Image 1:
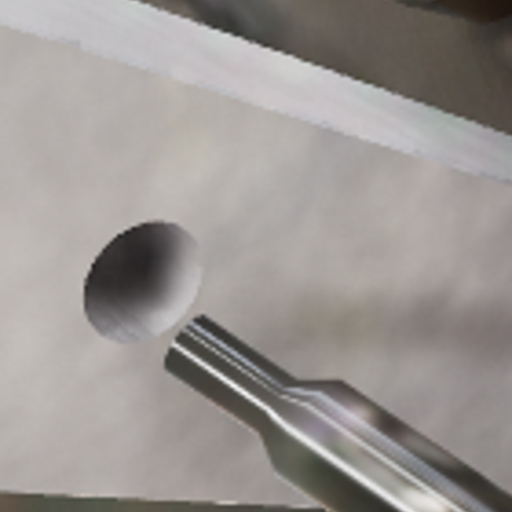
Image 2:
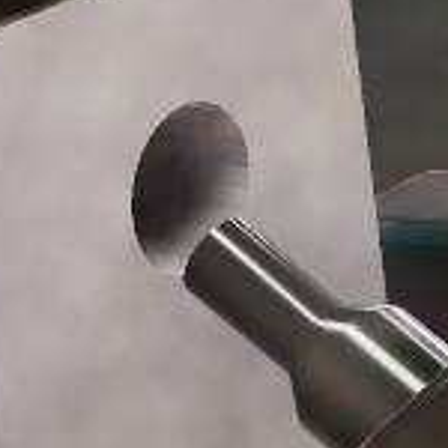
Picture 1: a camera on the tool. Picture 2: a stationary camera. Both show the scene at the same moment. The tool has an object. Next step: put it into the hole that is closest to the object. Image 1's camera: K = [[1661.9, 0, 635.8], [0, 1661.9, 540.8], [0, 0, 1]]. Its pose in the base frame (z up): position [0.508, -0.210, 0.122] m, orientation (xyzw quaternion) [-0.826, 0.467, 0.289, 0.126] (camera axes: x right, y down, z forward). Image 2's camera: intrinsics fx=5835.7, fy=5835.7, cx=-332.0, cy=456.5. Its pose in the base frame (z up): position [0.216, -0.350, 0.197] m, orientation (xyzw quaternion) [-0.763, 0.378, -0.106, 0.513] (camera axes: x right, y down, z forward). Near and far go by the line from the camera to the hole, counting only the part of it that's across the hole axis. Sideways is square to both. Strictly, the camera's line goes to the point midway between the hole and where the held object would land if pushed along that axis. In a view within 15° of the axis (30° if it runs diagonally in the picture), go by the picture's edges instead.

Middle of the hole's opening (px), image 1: (144, 283)
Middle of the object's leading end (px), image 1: (186, 343)
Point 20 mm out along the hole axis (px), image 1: (284, 397)
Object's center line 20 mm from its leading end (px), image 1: (375, 473)
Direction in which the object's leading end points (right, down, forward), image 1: [-0.83, -0.56, 0.06]
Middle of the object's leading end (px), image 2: (217, 256)
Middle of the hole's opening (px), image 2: (191, 188)
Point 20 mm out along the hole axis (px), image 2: (428, 237)
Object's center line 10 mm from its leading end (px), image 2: (322, 343)
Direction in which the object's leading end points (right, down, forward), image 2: [-0.63, -0.58, 0.52]
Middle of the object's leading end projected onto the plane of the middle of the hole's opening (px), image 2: (165, 244)
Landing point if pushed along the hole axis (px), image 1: (156, 319)

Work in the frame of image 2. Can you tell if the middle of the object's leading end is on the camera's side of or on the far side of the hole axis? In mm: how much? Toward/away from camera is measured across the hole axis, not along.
Camera's side, 1.4 mm

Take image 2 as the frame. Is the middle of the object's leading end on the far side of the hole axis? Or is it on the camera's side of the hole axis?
Camera's side

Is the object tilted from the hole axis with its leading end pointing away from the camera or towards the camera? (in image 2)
Towards

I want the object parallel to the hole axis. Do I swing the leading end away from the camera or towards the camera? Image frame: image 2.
Away
